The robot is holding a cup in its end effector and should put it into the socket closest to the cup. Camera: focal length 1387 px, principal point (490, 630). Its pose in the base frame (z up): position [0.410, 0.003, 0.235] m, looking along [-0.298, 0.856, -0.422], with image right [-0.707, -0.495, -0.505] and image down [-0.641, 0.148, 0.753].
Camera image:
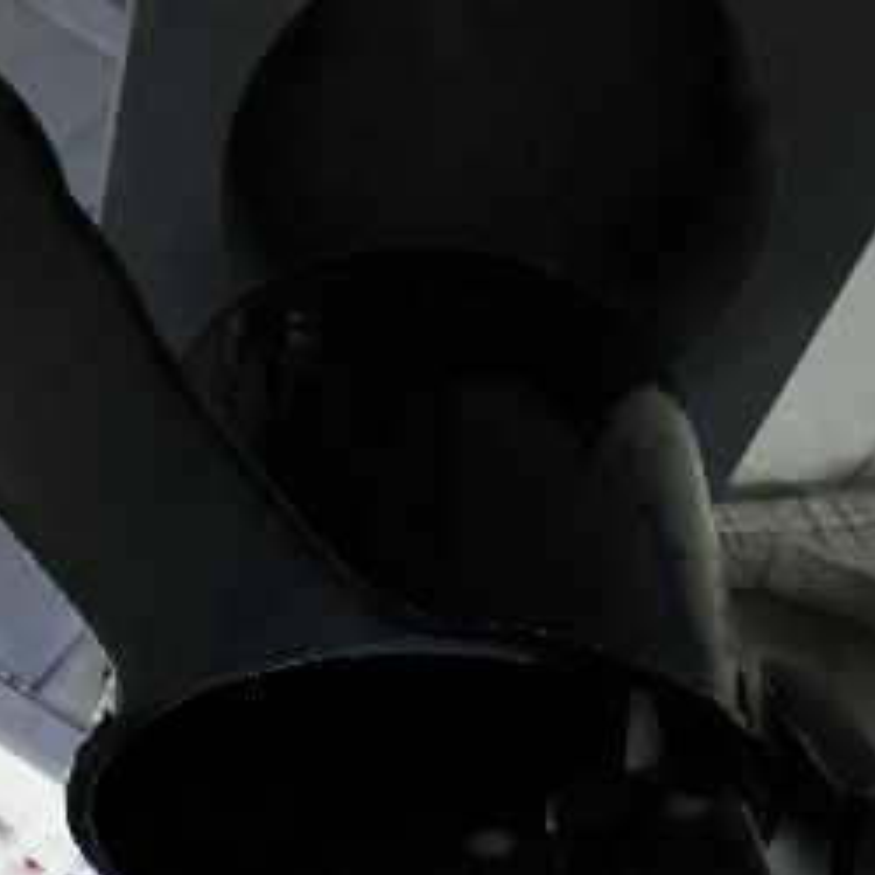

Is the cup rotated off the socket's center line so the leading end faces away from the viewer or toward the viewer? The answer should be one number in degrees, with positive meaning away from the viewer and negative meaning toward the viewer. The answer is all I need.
-6.0
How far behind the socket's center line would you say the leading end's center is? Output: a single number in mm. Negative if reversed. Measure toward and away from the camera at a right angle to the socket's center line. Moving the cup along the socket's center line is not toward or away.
21
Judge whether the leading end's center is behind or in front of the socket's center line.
Behind
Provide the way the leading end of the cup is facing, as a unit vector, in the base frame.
[0.36, 0.39, -0.85]
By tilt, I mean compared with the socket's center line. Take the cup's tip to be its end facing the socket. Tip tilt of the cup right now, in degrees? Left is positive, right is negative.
-7.4°
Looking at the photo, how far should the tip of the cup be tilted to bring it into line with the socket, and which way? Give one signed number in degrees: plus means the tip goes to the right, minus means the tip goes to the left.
-7.4°
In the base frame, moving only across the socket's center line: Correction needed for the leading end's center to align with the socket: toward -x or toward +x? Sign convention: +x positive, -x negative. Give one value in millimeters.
7
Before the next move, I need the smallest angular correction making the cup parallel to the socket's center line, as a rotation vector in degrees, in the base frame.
[9, -2, 3]
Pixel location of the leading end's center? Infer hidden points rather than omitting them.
(429, 441)
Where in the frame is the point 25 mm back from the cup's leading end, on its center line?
(427, 587)
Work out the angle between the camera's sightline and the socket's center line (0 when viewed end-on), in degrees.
31.3
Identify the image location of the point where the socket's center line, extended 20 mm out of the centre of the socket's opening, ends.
(525, 298)
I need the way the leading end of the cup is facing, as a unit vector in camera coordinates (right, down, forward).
[-0.02, -0.81, 0.59]
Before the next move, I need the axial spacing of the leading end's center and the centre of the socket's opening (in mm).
17
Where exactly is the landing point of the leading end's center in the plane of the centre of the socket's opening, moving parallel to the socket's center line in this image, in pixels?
(417, 365)
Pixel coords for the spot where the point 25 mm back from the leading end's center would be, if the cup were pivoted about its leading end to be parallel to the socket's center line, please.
(449, 570)
